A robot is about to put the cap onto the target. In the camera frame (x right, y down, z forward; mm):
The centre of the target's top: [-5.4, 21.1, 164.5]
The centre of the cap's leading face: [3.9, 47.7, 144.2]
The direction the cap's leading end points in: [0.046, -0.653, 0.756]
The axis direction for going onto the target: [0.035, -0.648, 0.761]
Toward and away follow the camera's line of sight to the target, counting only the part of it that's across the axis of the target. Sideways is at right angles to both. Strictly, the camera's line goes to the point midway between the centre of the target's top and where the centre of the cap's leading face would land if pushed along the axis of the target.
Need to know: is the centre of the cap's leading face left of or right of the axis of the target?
right
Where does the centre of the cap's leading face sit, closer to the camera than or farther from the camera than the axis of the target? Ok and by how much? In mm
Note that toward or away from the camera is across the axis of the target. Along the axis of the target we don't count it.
7 mm farther
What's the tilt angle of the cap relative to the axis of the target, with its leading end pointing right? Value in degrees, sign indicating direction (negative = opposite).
1
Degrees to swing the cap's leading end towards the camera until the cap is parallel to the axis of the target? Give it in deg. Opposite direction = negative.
0
